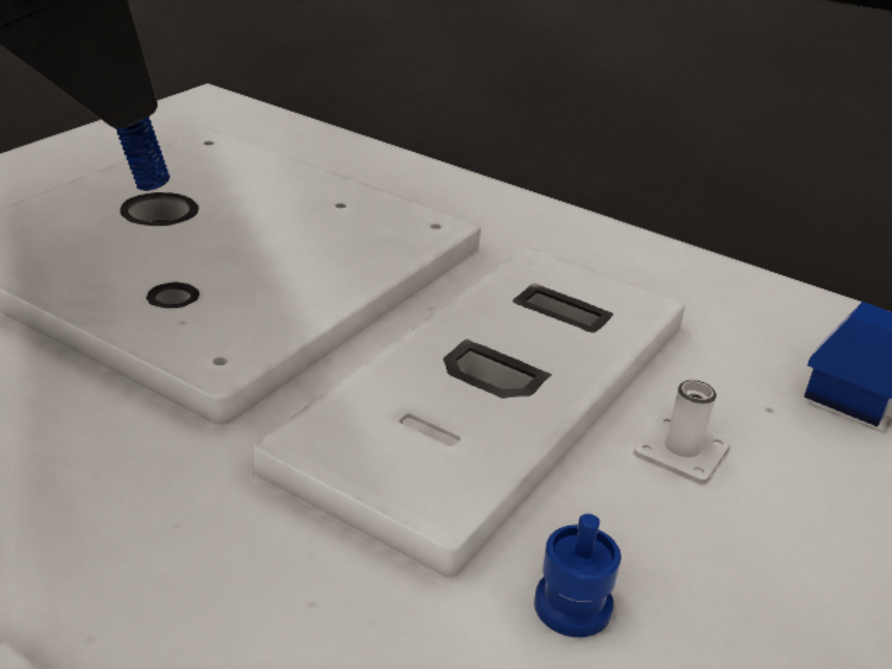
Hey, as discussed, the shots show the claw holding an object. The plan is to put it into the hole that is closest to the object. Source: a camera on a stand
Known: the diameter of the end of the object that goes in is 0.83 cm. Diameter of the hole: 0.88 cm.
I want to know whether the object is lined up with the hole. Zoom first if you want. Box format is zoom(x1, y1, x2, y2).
zoom(10, 50, 310, 350)
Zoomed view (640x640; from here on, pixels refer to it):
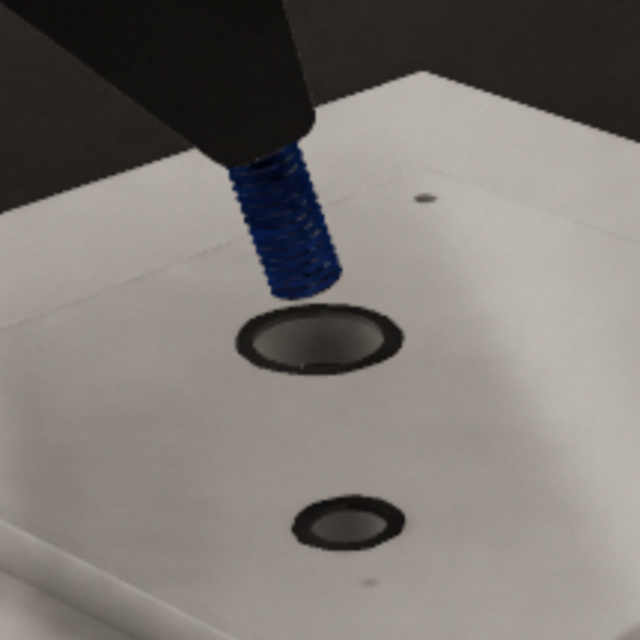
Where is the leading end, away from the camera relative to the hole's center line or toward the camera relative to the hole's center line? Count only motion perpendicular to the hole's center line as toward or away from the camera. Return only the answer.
away
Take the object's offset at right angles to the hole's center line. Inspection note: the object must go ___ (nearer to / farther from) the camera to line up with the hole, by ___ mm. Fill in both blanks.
Nearer to, 5.6 mm
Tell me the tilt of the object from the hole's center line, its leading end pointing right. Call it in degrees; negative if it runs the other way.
+13
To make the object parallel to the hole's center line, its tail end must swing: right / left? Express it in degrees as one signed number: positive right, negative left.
+13
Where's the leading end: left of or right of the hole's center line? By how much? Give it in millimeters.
left, 2.5 mm
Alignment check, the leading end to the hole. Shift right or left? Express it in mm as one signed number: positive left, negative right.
-2.5
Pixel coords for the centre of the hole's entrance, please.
x=348, y=522
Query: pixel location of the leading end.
x=307, y=283
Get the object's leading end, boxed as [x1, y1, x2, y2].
[271, 265, 344, 301]
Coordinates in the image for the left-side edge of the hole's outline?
x=309, y=525
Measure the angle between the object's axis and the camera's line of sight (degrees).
65°
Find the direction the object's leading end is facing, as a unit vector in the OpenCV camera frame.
[0.13, 0.79, 0.60]
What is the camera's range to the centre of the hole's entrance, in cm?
26.7 cm
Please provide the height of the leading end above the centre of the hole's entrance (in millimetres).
28.2 mm
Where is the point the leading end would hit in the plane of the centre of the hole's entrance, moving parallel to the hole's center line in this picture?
x=325, y=500
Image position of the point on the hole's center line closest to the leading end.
x=332, y=303
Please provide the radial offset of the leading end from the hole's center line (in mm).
6.1 mm
